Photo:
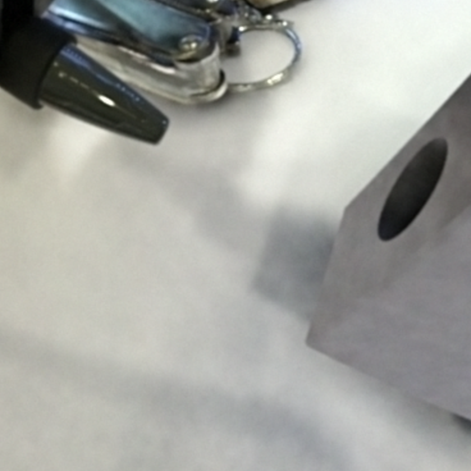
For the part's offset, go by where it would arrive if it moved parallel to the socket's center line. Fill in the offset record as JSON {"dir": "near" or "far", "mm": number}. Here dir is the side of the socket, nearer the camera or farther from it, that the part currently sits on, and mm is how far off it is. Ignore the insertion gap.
{"dir": "far", "mm": 2.6}
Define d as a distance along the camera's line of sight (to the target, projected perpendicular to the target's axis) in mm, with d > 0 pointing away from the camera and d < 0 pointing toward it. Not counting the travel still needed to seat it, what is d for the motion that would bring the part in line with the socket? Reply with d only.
-2.6
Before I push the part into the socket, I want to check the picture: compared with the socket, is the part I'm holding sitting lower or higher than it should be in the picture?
lower
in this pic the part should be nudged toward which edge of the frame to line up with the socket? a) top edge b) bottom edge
a
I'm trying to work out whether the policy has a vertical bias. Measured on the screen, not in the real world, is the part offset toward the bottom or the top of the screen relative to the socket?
Bottom
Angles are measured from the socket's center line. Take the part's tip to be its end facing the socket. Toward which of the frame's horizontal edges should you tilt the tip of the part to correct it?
Toward the bottom edge
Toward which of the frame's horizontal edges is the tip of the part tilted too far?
Toward the top edge
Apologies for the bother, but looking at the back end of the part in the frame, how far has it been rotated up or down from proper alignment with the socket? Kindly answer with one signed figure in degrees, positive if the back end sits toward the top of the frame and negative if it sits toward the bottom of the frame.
-4°
